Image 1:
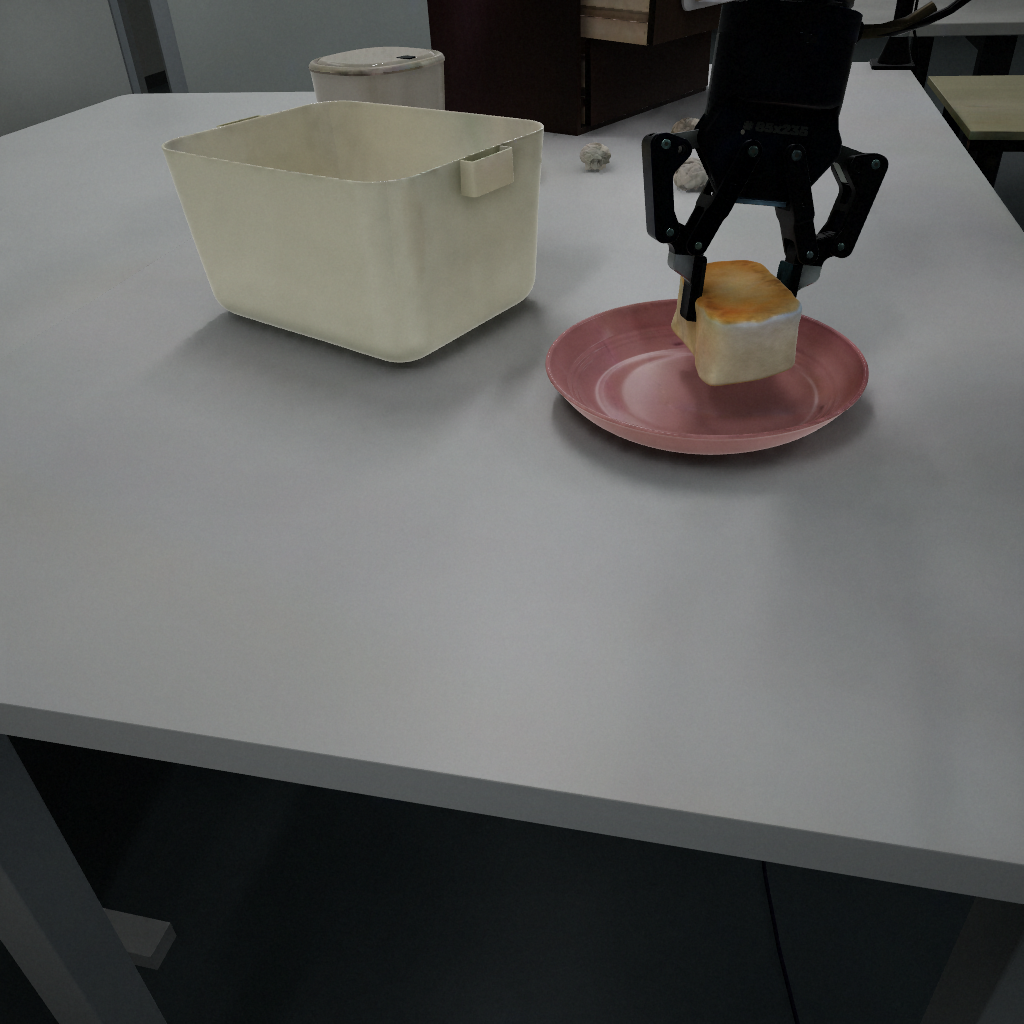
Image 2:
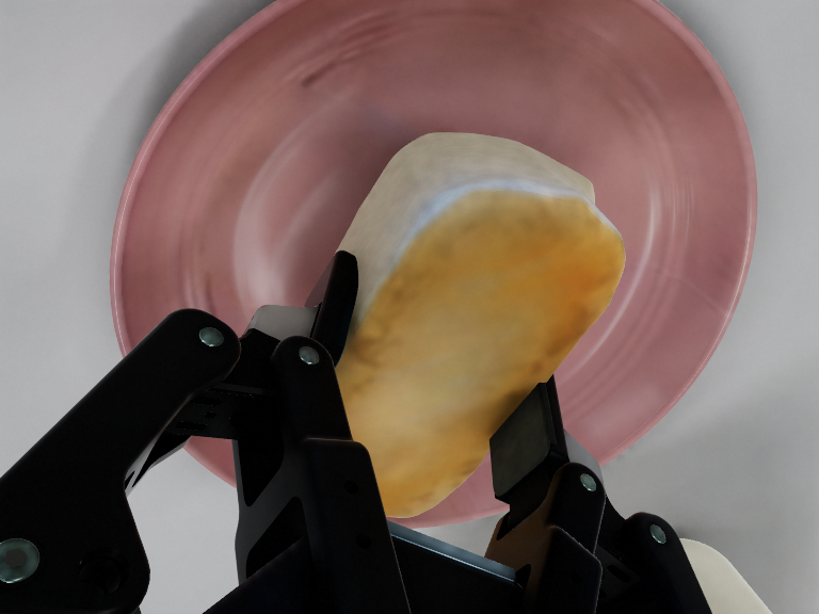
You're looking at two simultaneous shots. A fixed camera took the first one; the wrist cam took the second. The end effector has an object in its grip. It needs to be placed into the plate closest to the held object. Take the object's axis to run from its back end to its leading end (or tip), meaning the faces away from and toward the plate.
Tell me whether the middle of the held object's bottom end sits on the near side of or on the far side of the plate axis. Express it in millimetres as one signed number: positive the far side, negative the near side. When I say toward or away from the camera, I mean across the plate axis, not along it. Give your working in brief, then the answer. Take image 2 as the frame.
Image 2: leading end at (413, 299), plate at (456, 310)
Image 1: leading end at (731, 346), plate at (702, 357)
Let g be the gap along the axis, d the offset away from image 2's camera, and s the offset to the right in image 2
s ≈ -10.5 mm
In image 2 it looks -8.0 mm out along the axis: 0.58 g + 0.82 d + 0.04 s = -8.0
In image 1 it looks 7.7 mm out along the axis: 0.9 g + 0.17 d - 0.39 s = 7.7
Solving: g = 6.6 mm, d = -13.9 mm
Answer: -13.9

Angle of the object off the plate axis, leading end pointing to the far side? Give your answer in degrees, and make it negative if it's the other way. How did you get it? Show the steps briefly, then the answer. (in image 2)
If it were straight, the object would be seen about 33° from end-on
It's seen about 37° from end-on
Its back end leans 37 - 33 = 4° to the far side, so its leading end points to the near side
Answer: -4

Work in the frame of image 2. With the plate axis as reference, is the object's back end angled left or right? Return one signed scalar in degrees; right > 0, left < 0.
+1

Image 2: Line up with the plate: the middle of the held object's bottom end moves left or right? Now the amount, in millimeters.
right, 10.5 mm
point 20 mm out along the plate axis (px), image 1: (705, 328)
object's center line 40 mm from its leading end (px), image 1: (731, 285)
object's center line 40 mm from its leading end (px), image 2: (451, 391)
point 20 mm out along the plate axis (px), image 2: (472, 346)
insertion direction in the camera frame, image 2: [-0.18, -0.52, 0.84]
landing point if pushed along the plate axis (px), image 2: (409, 287)
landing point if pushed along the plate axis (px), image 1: (730, 356)

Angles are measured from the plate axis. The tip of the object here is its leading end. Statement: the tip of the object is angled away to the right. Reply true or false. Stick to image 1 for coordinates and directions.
true

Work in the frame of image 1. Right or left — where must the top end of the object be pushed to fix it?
It must be pushed to the right.
